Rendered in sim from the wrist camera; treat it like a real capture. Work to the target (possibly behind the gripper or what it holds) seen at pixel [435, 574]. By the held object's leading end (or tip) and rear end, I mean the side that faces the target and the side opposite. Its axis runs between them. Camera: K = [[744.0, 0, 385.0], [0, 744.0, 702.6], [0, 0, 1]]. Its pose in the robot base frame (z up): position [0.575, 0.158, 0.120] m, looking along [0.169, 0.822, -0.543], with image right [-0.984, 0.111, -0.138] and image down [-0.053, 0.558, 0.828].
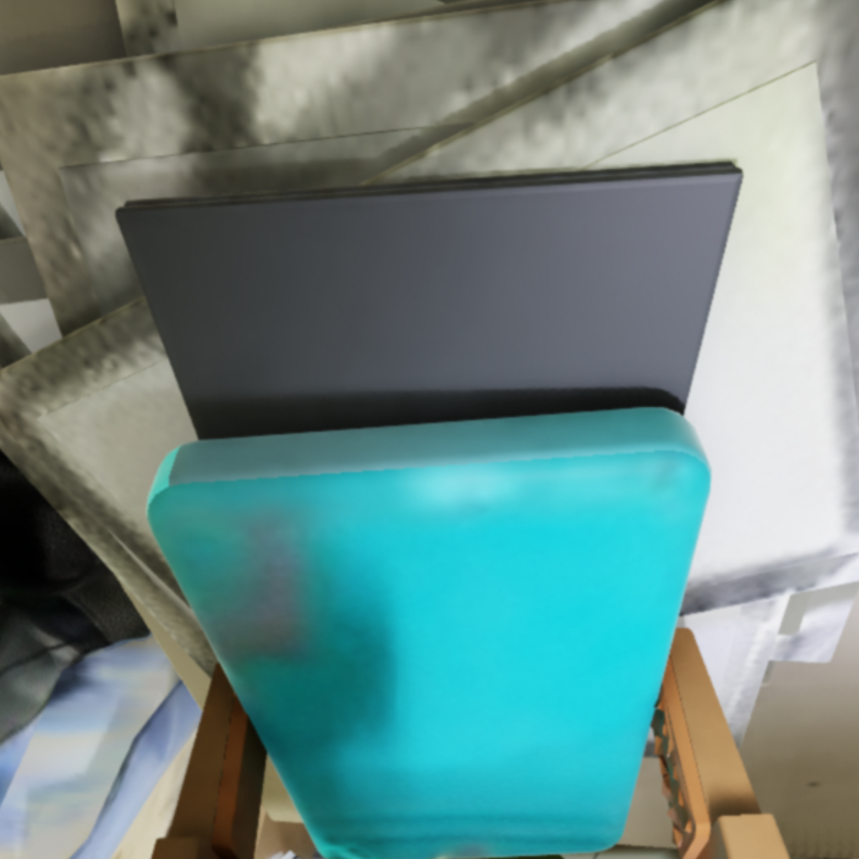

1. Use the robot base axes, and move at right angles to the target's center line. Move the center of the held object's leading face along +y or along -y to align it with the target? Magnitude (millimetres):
-y, 17.8 mm
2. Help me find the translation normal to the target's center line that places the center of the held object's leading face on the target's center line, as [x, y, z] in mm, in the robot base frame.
[2.3, -17.8, 0.0]
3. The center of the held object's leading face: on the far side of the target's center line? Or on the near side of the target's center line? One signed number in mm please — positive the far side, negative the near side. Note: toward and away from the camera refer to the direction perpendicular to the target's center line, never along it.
17.4
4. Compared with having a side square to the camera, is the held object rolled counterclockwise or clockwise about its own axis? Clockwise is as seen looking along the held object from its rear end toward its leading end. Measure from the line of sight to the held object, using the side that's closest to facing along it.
Counterclockwise
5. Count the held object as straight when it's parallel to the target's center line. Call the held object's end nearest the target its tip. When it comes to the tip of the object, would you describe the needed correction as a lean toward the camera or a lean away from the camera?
Toward
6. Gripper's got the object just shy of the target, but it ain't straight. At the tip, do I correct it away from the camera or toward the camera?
Toward
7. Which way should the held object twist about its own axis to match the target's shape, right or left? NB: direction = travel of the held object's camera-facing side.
Right
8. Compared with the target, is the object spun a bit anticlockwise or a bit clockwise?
anticlockwise
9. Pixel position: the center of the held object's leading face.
(449, 677)
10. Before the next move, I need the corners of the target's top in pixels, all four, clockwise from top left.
(106, 208), (751, 167), (600, 757), (307, 739)
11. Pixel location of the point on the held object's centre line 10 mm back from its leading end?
(450, 722)
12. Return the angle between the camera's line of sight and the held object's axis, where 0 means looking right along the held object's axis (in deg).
52°
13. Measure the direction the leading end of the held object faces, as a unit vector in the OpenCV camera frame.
[0.03, -0.81, 0.59]
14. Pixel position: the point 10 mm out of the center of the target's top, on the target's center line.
(429, 620)
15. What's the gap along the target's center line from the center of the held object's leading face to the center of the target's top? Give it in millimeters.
8.3 mm
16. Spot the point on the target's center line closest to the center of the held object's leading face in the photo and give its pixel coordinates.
(430, 612)
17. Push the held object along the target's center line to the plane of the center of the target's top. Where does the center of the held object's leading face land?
(453, 641)
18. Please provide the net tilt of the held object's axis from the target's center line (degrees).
7°
